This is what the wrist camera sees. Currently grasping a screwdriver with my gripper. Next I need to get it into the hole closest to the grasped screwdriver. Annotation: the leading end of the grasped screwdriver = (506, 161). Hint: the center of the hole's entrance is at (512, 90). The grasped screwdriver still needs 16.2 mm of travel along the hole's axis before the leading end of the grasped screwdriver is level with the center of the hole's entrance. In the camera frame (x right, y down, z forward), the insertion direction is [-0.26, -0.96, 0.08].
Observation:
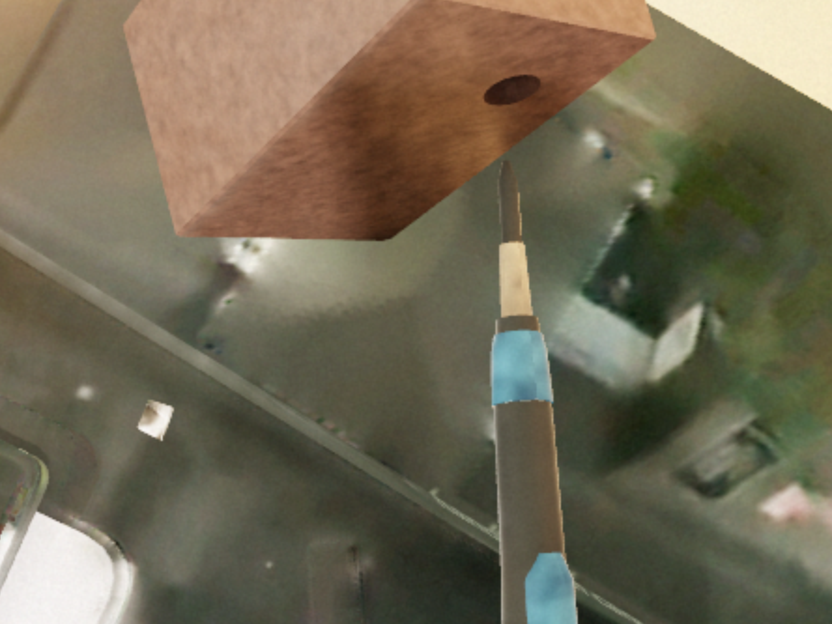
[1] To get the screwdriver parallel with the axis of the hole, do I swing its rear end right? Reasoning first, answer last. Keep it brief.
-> Leading end at (506, 161)
50 mm back along its center line: (524, 426)
If it were straight, that would be at (577, 415)
The difference has a component of 54.3 px left
At about 5.41 px/mm, that's 54.3 / 5.41 = 10.0 mm
Its rear end leans asin(10.0 / 50) = 12° that way, so its leading end points right
=> Yes
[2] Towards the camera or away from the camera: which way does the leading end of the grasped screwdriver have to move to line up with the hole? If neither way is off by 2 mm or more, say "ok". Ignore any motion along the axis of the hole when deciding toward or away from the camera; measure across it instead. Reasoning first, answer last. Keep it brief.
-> Leading end at (506, 161), hole at (512, 90)
Gap along the axis ≈ 16.2 mm
Pushed straight in, it lands at (484, 81)
Its miss has a component of 16.8 px towards the camera
Scale that way ≈ 2.3 px/mm
Offset = 16.8 / 2.3 = 7.3 mm
=> Away
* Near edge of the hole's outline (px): (508, 77)
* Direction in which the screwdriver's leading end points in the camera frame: [-0.07, -1.00, 0.05]
